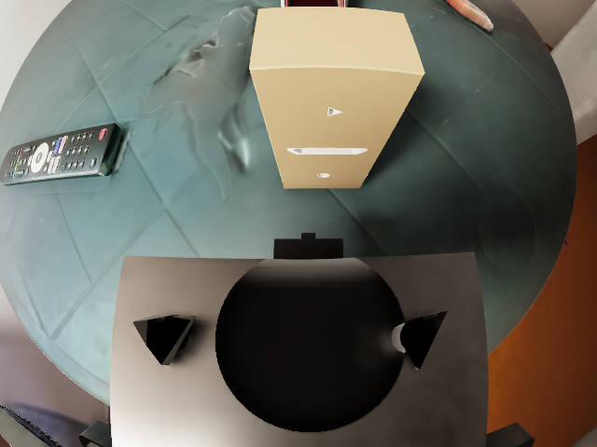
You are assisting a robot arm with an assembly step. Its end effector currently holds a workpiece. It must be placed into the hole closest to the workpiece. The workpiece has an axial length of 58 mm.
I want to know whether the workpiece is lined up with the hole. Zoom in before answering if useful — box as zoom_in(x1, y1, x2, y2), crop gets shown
zoom_in(210, 100, 410, 300)
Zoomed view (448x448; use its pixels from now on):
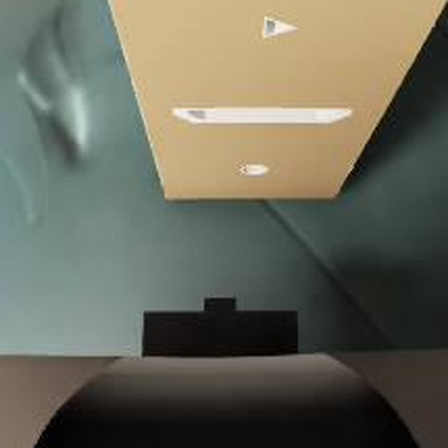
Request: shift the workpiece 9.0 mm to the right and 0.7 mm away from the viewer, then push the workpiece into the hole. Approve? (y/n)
No. Tilt the workpiece's tail end 10° away from the viewer, pivoting on its leading end. Then make that move, and push it straight in.
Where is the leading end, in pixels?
(220, 299)
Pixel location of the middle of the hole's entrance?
(262, 115)
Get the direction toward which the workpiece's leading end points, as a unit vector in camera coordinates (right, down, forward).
[0.01, -0.94, 0.34]
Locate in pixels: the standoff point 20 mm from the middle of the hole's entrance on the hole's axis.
(265, 207)
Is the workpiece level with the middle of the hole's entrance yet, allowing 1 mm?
No
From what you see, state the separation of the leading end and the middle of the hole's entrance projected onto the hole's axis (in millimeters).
38.3
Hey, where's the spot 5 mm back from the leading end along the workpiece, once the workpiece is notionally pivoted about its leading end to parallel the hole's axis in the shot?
(220, 325)
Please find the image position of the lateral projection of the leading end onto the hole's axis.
(267, 299)
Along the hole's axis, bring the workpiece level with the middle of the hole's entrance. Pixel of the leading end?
(218, 114)
